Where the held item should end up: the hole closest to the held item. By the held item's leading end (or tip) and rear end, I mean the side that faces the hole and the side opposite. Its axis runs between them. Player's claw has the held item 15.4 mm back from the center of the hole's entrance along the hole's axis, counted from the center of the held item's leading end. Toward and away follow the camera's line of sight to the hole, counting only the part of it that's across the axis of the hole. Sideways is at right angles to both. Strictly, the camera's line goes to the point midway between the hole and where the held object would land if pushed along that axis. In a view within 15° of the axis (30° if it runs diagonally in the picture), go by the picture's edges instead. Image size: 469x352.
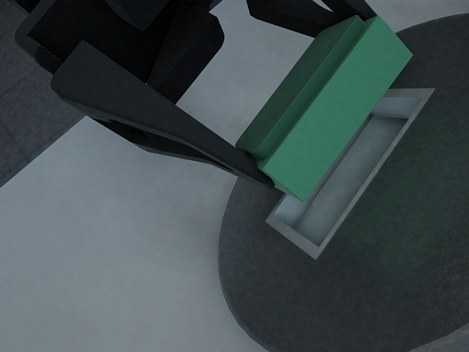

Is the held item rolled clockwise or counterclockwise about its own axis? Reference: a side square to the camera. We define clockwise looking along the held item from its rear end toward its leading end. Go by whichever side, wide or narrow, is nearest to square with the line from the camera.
Counterclockwise
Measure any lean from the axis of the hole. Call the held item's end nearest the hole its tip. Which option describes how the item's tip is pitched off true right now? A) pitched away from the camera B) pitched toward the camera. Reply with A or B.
B
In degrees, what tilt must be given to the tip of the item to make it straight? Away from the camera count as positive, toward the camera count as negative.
+7.1°
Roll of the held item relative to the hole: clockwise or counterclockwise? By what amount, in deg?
Clockwise, 1.4°
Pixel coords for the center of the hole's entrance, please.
(340, 162)
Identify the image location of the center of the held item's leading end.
(333, 126)
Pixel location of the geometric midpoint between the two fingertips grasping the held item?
(327, 112)
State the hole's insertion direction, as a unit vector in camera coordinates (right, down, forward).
[0.72, 0.54, 0.43]
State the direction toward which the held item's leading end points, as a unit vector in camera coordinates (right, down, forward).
[0.75, 0.58, 0.31]
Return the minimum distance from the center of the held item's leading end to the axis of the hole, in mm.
8 mm
